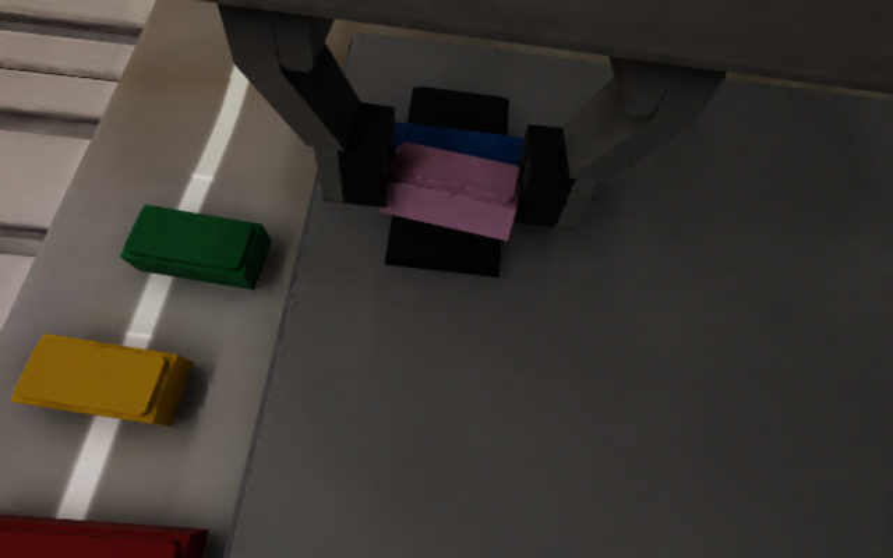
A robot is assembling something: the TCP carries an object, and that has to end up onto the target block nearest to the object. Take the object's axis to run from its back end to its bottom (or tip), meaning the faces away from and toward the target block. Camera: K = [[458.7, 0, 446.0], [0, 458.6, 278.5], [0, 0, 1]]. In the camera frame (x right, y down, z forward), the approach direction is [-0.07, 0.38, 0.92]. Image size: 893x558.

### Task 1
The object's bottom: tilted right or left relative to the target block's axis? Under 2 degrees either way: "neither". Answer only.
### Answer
neither

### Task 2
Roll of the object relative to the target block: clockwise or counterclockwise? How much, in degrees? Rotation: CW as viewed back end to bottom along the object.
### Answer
clockwise, 9 degrees

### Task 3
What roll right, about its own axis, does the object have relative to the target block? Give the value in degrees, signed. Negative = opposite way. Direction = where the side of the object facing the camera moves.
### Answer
-9

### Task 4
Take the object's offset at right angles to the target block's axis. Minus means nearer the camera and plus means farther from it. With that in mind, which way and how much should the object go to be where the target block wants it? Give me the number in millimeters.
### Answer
+21.4 mm

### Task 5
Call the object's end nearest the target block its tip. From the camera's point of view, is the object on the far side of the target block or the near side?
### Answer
The near side

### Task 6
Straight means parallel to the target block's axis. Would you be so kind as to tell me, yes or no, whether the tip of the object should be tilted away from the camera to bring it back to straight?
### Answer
Yes

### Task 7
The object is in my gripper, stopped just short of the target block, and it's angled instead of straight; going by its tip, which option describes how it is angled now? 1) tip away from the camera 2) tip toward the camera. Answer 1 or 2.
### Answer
2

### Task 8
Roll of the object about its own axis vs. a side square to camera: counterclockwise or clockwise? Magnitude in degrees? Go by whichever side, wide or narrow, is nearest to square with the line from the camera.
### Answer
clockwise, 7 degrees

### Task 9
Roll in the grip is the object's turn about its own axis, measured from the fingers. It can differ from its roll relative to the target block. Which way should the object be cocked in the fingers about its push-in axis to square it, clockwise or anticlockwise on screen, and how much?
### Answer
anticlockwise, 10°
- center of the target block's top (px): (456, 148)
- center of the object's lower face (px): (450, 206)
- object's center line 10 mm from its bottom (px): (454, 173)
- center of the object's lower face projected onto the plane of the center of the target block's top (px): (449, 214)
